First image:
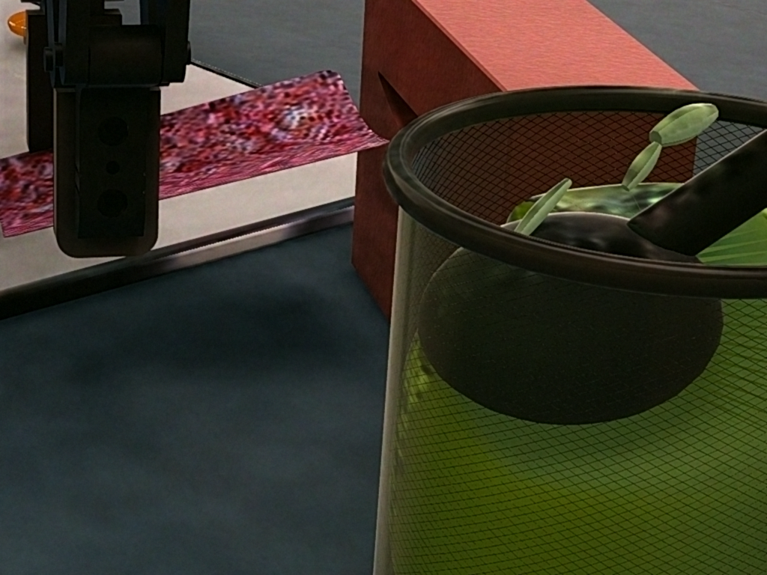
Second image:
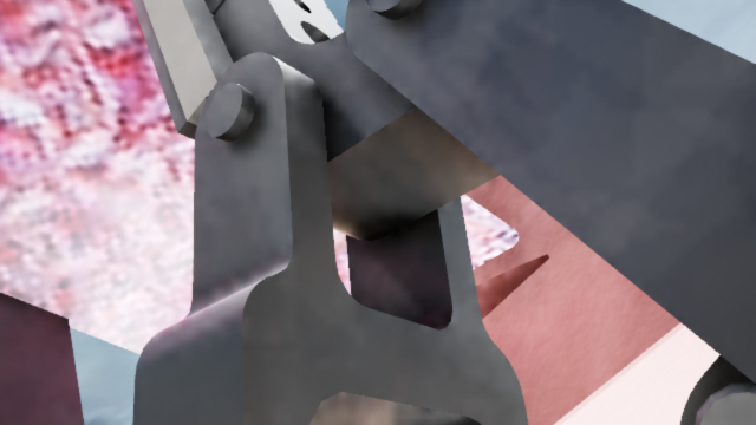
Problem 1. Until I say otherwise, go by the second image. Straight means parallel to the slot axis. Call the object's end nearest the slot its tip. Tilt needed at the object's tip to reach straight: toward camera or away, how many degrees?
Away, 10°
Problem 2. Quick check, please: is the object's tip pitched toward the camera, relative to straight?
Yes
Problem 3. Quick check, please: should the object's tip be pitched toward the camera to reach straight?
No
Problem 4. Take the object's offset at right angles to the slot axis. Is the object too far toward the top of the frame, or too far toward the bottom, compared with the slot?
Too far toward the top
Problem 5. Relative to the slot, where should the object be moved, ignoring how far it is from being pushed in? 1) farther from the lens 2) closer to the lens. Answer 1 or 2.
1
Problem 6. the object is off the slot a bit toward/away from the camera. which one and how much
toward, 3.3 mm
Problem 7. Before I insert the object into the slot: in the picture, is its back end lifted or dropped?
Lifted
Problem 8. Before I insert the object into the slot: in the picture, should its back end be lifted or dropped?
Dropped
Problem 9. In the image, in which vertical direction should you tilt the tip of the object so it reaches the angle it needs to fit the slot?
Up
